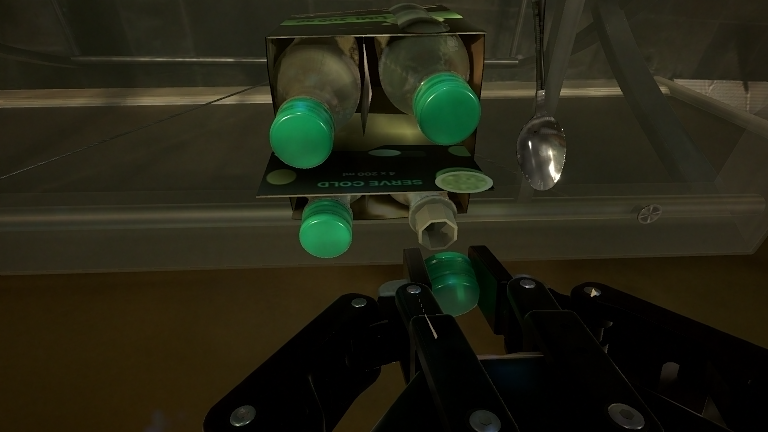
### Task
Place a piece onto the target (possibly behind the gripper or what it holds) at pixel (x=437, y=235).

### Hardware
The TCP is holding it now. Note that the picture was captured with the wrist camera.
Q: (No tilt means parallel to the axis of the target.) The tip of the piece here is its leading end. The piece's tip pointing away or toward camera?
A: toward

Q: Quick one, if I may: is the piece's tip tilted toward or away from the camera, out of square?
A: Toward

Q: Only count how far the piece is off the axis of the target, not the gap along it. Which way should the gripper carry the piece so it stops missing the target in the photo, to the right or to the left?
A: It should carry it to the right.

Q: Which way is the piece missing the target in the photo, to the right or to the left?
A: It's missing it to the left.

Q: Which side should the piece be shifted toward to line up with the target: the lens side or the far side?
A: the lens side

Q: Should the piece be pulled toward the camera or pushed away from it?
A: pulled
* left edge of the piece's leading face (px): (416, 276)
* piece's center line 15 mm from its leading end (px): (450, 297)
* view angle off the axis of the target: 39.9°
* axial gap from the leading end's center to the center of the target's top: 22.3 mm
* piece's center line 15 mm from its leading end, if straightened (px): (450, 295)
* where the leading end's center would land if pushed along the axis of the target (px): (435, 238)
